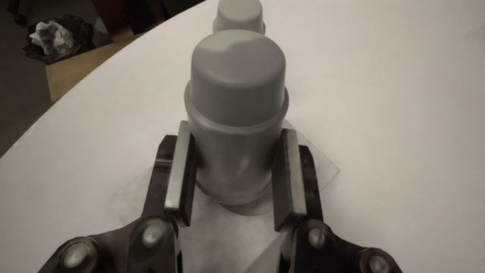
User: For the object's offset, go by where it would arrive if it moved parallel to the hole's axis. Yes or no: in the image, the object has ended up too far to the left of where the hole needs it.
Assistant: Yes
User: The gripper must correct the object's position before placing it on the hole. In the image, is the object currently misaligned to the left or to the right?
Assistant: To the left
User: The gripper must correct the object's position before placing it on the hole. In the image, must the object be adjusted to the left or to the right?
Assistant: To the right
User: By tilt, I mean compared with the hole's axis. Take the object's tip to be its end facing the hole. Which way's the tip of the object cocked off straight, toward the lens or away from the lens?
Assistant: Toward
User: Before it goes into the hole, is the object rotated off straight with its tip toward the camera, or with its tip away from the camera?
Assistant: It's rotated with its tip toward the camera.
